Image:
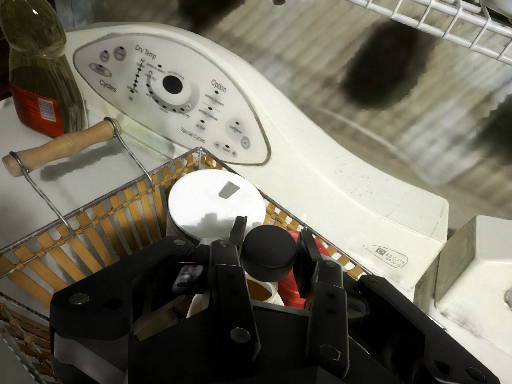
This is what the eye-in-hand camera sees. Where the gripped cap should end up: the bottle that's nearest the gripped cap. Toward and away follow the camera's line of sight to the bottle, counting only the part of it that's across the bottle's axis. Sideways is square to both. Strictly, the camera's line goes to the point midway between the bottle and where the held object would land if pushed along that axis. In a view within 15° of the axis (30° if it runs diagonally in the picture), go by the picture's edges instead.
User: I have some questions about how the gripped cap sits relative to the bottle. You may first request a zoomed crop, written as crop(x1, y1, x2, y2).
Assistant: crop(210, 240, 310, 340)
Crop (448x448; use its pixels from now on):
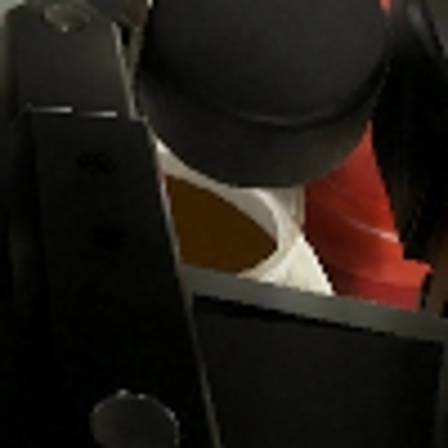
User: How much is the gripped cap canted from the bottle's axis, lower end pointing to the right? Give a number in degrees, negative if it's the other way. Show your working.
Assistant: Lower end at (255, 85)
10 mm back along its center line: (269, 38)
If it were straight, that would be at (277, 40)
The difference has a component of 8.4 px to the left
At about 8.4 px/mm, that's 8.4 / 8.4 = 1.0 mm
Its top leans asin(1.0 / 10) = 6° that way, so its lower end points to the right
=> 6
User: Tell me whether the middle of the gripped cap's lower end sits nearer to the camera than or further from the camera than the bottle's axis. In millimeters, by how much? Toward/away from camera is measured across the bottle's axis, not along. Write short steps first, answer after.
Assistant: Lower end at (255, 85), bottle at (207, 188)
Gap along the axis ≈ 14.9 mm
Pushed straight on, it lands at (224, 147)
Its miss has a component of 45.1 px further from the camera
Scale that way ≈ 6.6 px/mm
Offset = 45.1 / 6.6 = 6.8 mm
=> 6.8 mm further
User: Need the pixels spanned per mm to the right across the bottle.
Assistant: 7.9
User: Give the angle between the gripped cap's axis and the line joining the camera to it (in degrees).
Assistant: 36
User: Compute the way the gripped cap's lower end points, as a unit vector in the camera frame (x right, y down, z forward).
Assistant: [-0.15, 0.71, 0.69]
